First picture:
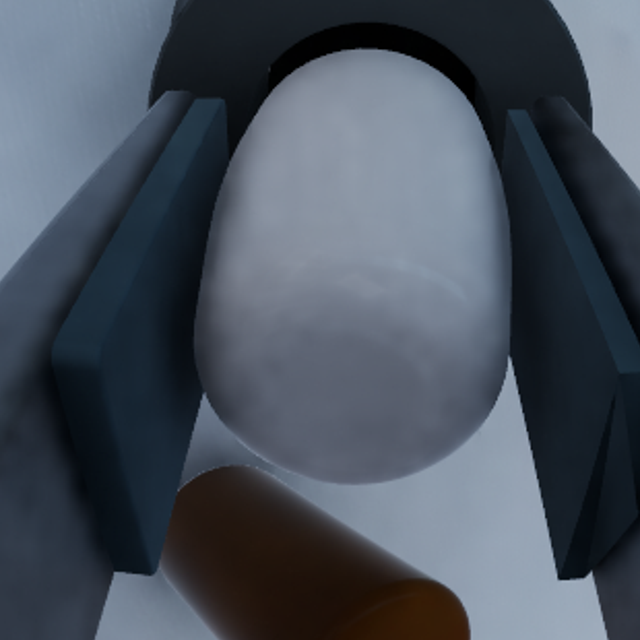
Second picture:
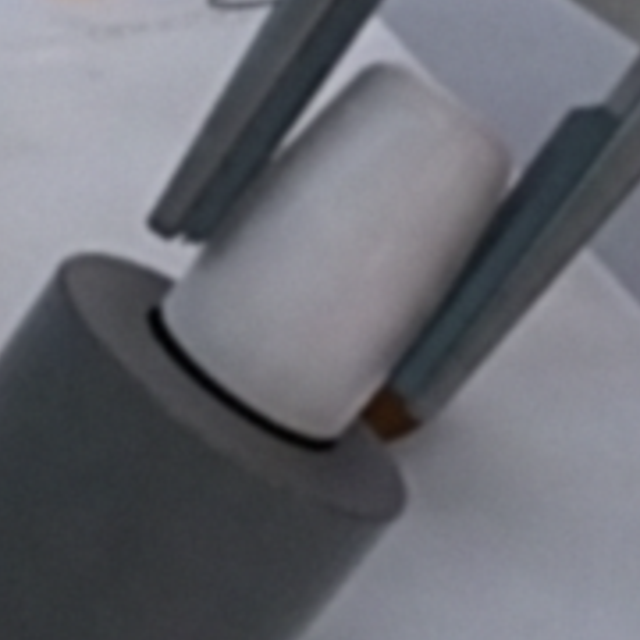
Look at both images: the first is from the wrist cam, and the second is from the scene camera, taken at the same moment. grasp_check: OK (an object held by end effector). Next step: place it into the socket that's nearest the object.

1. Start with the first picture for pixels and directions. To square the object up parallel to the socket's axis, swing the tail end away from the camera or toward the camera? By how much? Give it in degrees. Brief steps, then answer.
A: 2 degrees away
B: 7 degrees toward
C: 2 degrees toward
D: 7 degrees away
Leading end at (367, 166)
30 mm back along its center line: (355, 295)
If it were straight, that would be at (359, 304)
The difference has a component of 8.2 px toward the camera
At about 9.6 px/mm, that's 8.2 / 9.6 = 0.9 mm
Its tail end leans asin(0.9 / 30) = 2° that way, so its leading end points away from the camera
So: A
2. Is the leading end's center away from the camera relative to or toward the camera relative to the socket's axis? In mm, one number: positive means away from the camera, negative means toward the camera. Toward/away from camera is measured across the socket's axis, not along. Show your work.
The first picture: leading end at (367, 166), socket at (368, 146)
The second picture: leading end at (252, 366), socket at (244, 377)
Let g be the gap along the axis, d the offset away from the first picture's camera, and s the offset to the right in the first picture
s ≈ -0.1 mm
In the first picture it looks 2.5 mm out along the axis: 0.37 g + 0.93 d = 2.5
In the second picture it looks 1.8 mm out along the axis: 0.96 g + 0.27 d = 1.8
Solving: g = 1.3 mm, d = 2.2 mm
So: 2.2
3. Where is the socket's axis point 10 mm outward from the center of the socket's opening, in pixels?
(366, 180)
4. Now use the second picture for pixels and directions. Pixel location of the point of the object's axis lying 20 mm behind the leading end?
(341, 250)
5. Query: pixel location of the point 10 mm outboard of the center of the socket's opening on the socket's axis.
(288, 318)
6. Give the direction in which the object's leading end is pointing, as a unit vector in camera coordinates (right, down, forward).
[-0.61, 0.77, 0.20]
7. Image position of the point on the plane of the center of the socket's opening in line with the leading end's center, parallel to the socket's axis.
(247, 373)
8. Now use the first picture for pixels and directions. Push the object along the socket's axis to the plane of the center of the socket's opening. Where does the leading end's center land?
(367, 162)
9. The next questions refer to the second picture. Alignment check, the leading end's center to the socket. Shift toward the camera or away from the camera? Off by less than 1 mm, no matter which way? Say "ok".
toward
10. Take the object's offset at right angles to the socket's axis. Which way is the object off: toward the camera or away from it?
Away from the camera, 2.2 mm.
